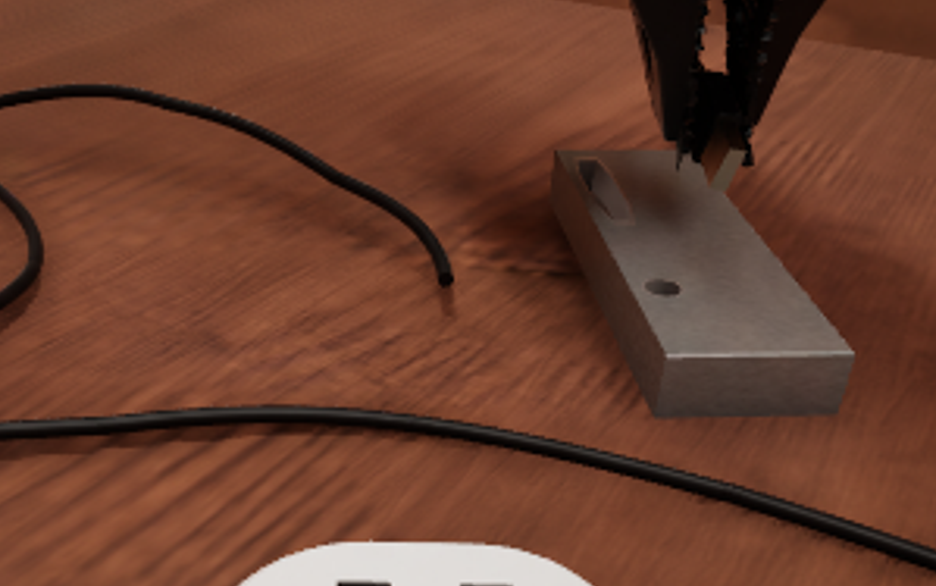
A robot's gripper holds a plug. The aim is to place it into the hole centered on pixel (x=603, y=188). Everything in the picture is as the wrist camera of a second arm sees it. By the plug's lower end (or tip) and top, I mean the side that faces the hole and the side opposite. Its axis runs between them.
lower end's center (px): [696, 141]
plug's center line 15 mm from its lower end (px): [721, 91]
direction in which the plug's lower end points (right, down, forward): [-0.20, 0.58, 0.79]
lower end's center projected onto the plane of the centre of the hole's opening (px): [684, 206]
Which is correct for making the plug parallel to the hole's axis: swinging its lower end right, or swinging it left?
right
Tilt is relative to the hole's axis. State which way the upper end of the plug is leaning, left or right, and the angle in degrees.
Right, 14 degrees
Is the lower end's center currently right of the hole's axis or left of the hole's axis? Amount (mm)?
right, 22.4 mm
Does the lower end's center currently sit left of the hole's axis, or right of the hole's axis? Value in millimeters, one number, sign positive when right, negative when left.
+22.4
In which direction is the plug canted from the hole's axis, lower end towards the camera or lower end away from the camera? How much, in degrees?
away, 14 degrees
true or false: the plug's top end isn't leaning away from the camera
true
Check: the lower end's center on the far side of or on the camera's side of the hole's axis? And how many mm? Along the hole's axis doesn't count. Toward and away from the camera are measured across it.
Hard to tell from this view: probably between 10.0 mm to the camera's side and 0.0 mm. A closer look or another angle would help.
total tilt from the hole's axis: 19 degrees
